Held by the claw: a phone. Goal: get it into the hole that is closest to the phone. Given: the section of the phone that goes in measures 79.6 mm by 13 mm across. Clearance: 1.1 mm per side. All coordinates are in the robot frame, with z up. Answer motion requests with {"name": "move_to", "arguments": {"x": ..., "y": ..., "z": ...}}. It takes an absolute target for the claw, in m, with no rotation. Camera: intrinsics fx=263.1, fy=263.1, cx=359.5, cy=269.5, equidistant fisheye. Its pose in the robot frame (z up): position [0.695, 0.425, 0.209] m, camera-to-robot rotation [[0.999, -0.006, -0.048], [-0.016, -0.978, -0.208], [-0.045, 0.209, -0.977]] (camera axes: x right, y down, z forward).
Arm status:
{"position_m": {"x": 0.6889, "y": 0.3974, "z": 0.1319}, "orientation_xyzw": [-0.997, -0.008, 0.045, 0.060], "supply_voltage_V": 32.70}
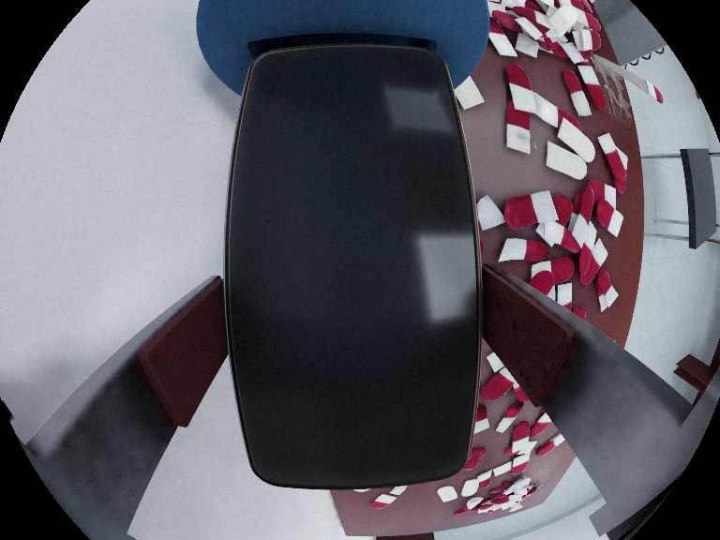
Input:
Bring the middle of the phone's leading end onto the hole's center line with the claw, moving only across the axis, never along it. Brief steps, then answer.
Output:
Now at {"x": 0.6889, "y": 0.3974, "z": 0.1319}
Move by {"x": -0.0028, "y": -0.0001, "z": -0.0003}
x: 0.6889 - 0.0028 = 0.6861
y: 0.3974 - 0.0001 = 0.3973
z: 0.1319 - 0.0003 = 0.1316
Answer: {"name": "move_to", "arguments": {"x": 0.6861, "y": 0.3973, "z": 0.1316}}
